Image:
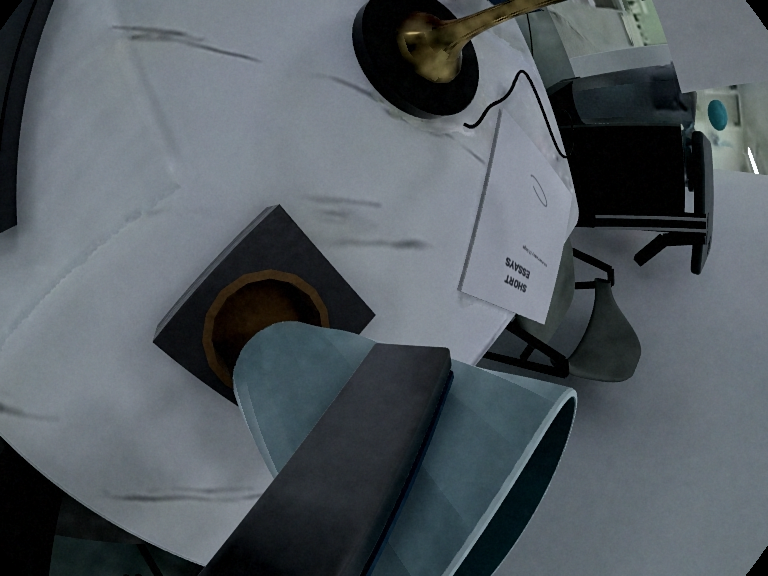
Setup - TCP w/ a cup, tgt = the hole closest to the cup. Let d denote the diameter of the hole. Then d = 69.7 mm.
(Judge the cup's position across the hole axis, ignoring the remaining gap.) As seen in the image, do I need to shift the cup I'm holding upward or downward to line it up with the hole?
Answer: upward
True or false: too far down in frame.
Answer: True
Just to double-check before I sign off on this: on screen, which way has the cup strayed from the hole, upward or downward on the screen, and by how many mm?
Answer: Downward, 11 mm
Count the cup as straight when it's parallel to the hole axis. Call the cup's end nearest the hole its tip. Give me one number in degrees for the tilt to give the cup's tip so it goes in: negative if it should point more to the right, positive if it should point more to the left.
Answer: -10°
